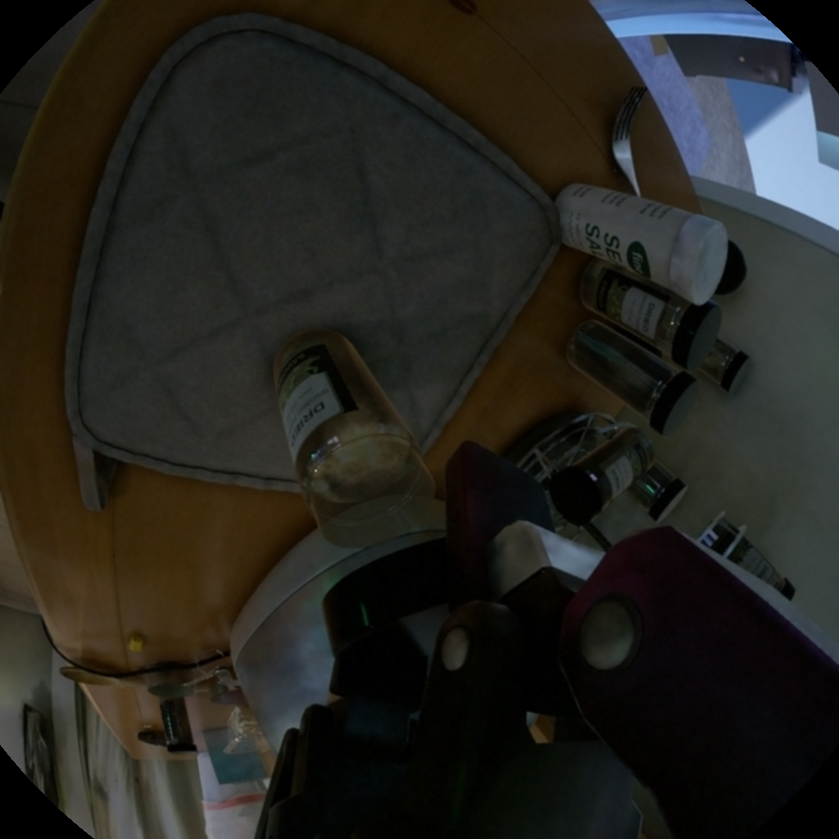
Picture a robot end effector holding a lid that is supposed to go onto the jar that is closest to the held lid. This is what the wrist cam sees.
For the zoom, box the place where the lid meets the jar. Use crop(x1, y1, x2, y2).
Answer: crop(150, 340, 550, 740)
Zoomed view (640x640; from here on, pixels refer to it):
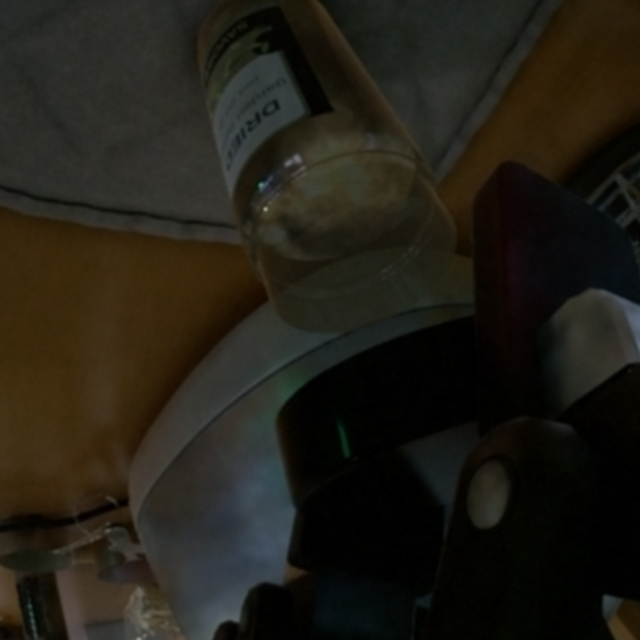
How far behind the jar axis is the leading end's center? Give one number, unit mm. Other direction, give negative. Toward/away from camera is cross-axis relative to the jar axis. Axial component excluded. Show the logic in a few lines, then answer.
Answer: Leading end at (437, 396), jar at (367, 272)
Gap along the axis ≈ 31.2 mm
Pushed straight on, it lands at (354, 237)
Its miss has a component of 37.2 px toward the viewer
Scale that way ≈ 3.6 px/mm
Offset = 37.2 / 3.6 = 10.3 mm
So: -10.3
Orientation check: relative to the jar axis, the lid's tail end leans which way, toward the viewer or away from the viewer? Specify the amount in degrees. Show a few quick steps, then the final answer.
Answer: If it were straight, the lid would be seen about 68° from end-on
It's seen about 70° from end-on
Its tail end leans 70 - 68 = 2° away from the viewer, so its leading end points toward the viewer
So: 2° away
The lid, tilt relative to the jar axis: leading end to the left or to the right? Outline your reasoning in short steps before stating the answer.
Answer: Leading end at (437, 396)
10 mm back along its center line: (462, 464)
If it were straight, that would be at (472, 459)
The difference has a component of 11.4 px to the left
At about 7.98 px/mm, that's 11.4 / 7.98 = 1.4 mm
Its tail end leans asin(1.4 / 10) = 8° that way, so its leading end points to the right
So: Right
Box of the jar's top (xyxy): [269, 196, 456, 334]
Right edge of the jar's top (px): (457, 227)
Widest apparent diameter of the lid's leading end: 328 px
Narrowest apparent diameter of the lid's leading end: 114 px
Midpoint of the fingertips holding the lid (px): (452, 306)
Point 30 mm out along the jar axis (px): (441, 415)
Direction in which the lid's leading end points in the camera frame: [-0.30, -0.65, 0.70]
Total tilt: 9°
